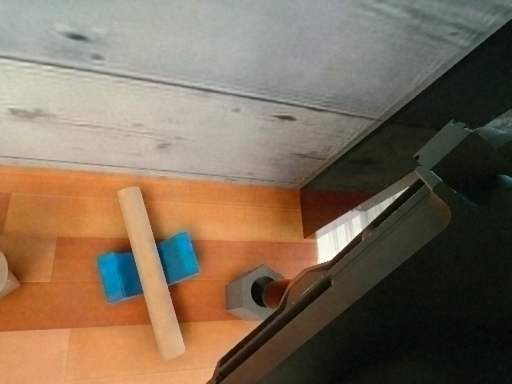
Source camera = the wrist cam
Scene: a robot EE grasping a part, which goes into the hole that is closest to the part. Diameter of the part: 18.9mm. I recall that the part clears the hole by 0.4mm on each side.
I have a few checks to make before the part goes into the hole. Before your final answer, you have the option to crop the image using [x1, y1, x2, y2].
[220, 240, 320, 340]
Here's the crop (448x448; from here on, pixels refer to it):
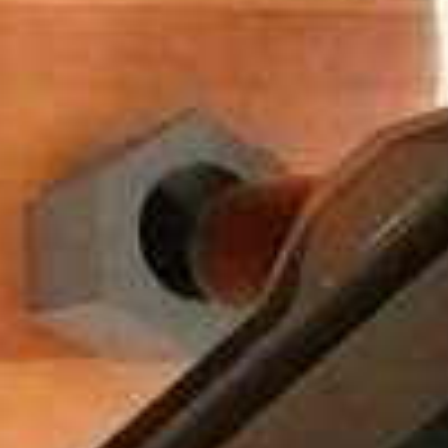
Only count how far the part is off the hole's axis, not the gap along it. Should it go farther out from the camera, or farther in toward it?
Farther in toward the camera, 4.1 mm.
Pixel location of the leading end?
[243, 250]
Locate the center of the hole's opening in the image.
[203, 231]
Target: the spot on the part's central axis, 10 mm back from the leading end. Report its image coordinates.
[267, 248]
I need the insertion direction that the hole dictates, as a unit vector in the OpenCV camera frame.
[-0.32, 0.34, 0.88]
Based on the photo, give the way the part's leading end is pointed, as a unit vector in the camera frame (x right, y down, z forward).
[-0.29, 0.31, 0.91]
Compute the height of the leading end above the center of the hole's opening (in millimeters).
3.4
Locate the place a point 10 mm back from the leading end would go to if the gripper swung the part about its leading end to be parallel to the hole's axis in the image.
[269, 245]
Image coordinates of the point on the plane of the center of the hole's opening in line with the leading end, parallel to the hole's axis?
[234, 252]
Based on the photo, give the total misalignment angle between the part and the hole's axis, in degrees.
3
